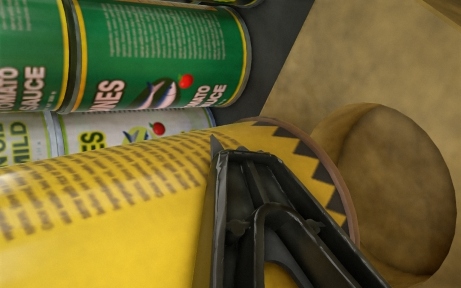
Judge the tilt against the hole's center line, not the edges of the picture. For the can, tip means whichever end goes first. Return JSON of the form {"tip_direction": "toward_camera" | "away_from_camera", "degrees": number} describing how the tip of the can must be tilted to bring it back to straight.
{"tip_direction": "toward_camera", "degrees": 4}
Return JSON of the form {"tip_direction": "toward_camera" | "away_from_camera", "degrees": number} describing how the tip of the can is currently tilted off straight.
{"tip_direction": "away_from_camera", "degrees": 4}
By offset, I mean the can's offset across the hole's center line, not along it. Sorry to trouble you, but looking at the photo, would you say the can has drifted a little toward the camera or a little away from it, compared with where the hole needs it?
away
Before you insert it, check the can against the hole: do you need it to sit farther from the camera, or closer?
Closer
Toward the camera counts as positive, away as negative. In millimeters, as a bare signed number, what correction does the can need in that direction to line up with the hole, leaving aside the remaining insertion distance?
5.9
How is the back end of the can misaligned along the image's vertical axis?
Tilted down
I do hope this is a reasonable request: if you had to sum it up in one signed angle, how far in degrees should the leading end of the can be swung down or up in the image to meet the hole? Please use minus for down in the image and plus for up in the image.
-6°
